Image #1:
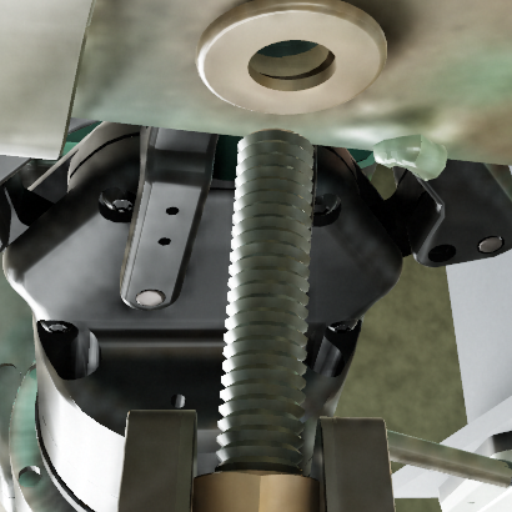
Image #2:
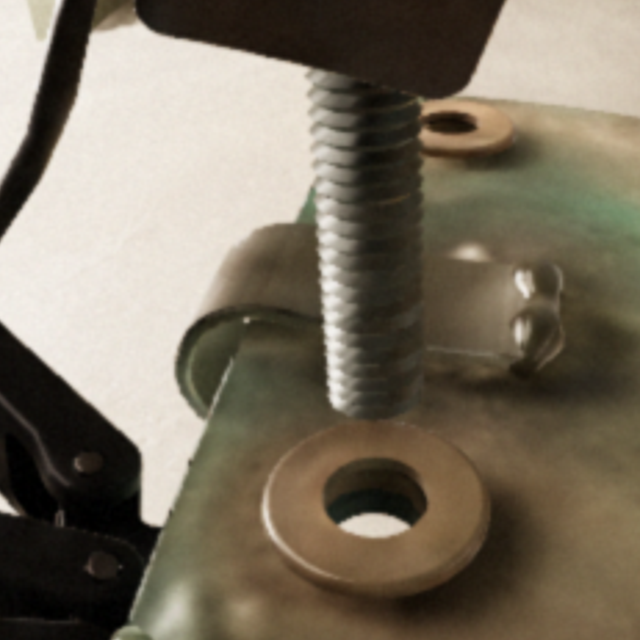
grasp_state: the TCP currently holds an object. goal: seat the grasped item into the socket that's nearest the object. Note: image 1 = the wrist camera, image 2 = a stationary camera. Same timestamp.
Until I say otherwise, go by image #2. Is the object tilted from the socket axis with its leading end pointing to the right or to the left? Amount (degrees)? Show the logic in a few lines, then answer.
Leading end at [376, 397]
30 mm back along its center line: [365, 99]
If it were straight, that would be at [376, 111]
The difference has a component of 11.8 px to the left
At about 13.11 px/mm, that's 11.8 / 13.11 = 0.9 mm
Its back end leans asin(0.9 / 30) = 2° that way, so its leading end points to the right
Answer: 2° right

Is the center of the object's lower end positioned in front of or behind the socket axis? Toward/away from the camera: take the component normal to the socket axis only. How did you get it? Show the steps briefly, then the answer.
Image #2: leading end at [376, 397], socket at [375, 495]
Image #1: leading end at [276, 143], socket at [292, 66]
Let g be the gap along the axis, d the offset away from image #2's camera, and s the offset to the right in image #2
s ≈ 0.1 mm
In image #2 it looks 9.6 mm out along the axis: 0.67 g + 0.75 d = 9.6
In image #1 it looks 9.1 mm out along the axis: 0.82 g - 0.1 d - 0.56 s = 9.1
Solving: g = 11.5 mm, d = 2.5 mm
Answer: behind

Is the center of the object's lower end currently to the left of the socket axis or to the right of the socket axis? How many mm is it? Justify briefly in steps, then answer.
Leading end at [376, 397], socket at [375, 495]
Gap along the axis ≈ 11.4 mm
Pushed straight in, it lands at [376, 477]
Its miss has a component of 0.7 px to the right
Scale that way ≈ 9.55 px/mm
Offset = 0.7 / 9.55 = 0.1 mm
Answer: 0.1 mm right

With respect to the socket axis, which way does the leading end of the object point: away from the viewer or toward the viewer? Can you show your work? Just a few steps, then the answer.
If it were straight, the object would be seen about 48° from end-on
It's seen about 53° from end-on
Its back end leans 53 - 48 = 5° away from the viewer, so its leading end points toward the viewer
Answer: toward
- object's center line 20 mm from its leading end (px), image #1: [267, 301]
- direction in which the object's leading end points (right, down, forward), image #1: [0.02, -0.89, 0.46]
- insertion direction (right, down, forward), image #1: [-0.08, -0.88, 0.47]
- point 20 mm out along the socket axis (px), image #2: [375, 346]
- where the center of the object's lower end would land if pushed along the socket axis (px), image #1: [271, 64]

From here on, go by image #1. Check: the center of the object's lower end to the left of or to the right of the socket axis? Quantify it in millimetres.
2.6 mm left
